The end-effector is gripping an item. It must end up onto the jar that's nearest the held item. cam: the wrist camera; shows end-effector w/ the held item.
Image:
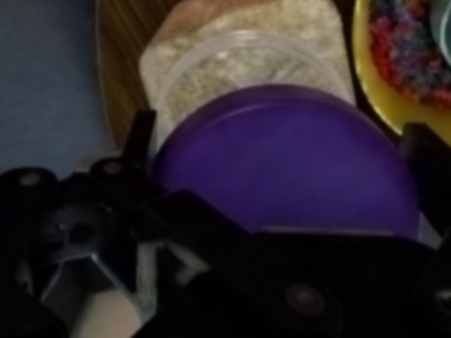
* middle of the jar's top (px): (252, 142)
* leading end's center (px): (273, 211)
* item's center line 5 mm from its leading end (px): (276, 219)
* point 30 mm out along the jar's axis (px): (254, 181)
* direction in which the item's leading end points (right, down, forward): [-0.02, -0.28, 0.96]
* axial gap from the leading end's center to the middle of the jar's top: 3.6 cm
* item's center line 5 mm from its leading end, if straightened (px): (274, 220)
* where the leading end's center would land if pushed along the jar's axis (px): (268, 160)
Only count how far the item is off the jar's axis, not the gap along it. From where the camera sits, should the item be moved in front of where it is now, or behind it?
in front
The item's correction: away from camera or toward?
Toward the camera.
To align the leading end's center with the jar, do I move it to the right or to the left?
left
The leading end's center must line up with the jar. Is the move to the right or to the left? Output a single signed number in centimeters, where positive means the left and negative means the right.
0.6
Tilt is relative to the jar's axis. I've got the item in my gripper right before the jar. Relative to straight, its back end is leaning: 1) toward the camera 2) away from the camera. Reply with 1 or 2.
1
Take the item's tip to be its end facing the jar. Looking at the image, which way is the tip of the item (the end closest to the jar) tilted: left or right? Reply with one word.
left
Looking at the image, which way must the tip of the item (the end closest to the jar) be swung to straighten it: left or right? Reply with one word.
right
